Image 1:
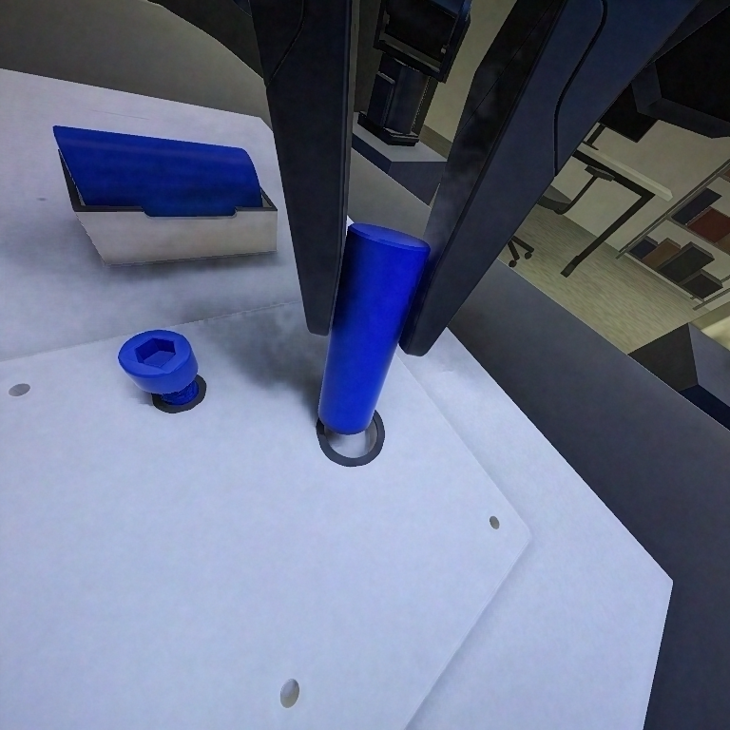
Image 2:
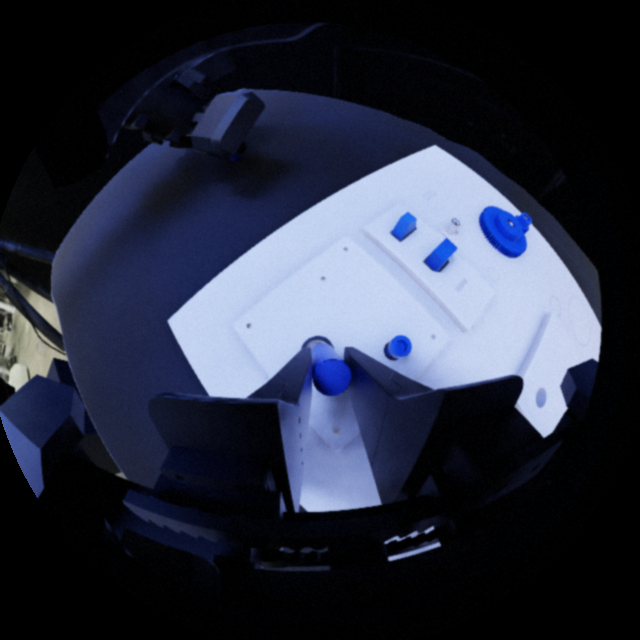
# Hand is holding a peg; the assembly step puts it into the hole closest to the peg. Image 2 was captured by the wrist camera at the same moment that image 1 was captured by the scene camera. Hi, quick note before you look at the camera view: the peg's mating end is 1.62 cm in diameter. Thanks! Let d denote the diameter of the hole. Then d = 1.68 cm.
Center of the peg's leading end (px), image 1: [344, 414]
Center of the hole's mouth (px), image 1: [351, 429]
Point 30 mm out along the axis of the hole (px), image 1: [387, 380]
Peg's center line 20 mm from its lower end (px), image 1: [358, 361]
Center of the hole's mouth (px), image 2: [317, 352]
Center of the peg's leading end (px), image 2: [323, 356]
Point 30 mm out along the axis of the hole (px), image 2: [314, 344]
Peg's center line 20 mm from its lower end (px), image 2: [325, 362]
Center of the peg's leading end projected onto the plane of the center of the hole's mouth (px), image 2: [323, 356]
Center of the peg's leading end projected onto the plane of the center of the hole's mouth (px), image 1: [342, 418]
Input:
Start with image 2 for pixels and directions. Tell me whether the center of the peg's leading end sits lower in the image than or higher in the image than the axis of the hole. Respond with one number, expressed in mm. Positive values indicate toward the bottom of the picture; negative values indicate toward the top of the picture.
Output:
2.6
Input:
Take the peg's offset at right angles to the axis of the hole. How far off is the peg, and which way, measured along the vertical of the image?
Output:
2.6 mm toward the bottom
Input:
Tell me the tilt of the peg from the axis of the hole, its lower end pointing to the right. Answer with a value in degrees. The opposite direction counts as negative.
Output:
-6
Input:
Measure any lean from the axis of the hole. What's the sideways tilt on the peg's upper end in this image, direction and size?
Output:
Right, 6°
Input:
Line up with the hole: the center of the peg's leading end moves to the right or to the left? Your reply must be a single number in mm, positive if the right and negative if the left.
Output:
-3.6
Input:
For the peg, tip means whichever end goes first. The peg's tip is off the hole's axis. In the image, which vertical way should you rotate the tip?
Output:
Down
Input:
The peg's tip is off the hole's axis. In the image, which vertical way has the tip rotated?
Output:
Up
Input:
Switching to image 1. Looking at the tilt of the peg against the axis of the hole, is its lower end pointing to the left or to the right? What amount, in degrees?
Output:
4° right
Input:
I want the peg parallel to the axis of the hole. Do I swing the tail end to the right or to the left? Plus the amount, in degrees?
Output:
4° right
